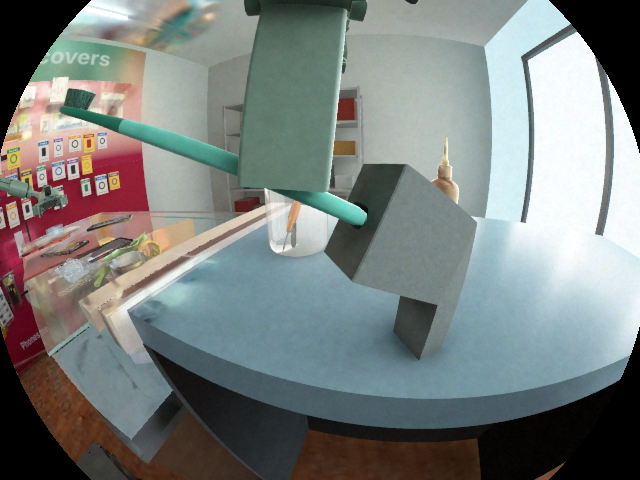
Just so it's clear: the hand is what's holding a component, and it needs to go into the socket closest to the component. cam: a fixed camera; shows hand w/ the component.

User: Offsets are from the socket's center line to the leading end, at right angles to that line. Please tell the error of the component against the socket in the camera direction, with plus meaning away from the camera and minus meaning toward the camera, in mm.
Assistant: -8.2 mm
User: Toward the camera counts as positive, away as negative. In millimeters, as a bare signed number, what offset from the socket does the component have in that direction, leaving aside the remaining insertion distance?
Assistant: 8.2
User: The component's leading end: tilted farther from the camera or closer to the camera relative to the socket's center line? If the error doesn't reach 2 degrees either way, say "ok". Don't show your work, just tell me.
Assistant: closer
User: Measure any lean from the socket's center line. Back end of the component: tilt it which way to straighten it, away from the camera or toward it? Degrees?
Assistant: Toward the camera, 16°
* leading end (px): (364, 219)
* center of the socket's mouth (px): (356, 215)
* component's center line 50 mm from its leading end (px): (223, 160)
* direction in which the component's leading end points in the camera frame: [0.91, 0.38, 0.14]
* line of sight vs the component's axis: 74 degrees
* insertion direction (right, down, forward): [0.86, 0.32, 0.40]
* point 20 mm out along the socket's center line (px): (306, 193)
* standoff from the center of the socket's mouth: 0.9 mm
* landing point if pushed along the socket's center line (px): (367, 220)
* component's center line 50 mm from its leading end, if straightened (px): (213, 155)
